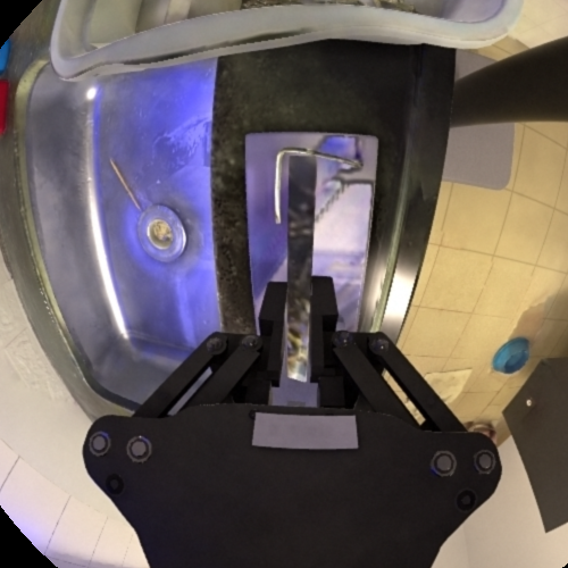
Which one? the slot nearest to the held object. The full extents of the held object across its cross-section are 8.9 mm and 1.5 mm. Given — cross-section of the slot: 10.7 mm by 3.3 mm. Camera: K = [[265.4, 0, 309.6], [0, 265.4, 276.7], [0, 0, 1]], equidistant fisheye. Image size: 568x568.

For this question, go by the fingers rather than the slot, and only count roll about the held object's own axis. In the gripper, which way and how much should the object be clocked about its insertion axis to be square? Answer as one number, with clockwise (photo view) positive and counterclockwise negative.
-19.6°
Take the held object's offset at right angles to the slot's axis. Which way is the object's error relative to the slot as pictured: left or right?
Right
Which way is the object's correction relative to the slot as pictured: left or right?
Left
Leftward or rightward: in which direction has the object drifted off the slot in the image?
Rightward
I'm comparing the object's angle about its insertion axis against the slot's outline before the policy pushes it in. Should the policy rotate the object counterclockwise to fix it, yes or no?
Yes.
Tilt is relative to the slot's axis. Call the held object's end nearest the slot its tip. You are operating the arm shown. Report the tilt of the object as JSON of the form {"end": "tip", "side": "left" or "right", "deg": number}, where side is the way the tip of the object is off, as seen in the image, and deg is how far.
{"end": "tip", "side": "left", "deg": 2.3}
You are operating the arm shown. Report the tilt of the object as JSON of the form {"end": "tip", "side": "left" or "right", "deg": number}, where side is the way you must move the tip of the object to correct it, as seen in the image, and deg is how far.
{"end": "tip", "side": "right", "deg": 2.3}
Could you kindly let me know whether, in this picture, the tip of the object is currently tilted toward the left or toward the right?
The tip is tilted toward the left.
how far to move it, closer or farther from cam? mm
farther, 6.1 mm
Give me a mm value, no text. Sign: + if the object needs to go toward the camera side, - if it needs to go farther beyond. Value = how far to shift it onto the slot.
-6.1
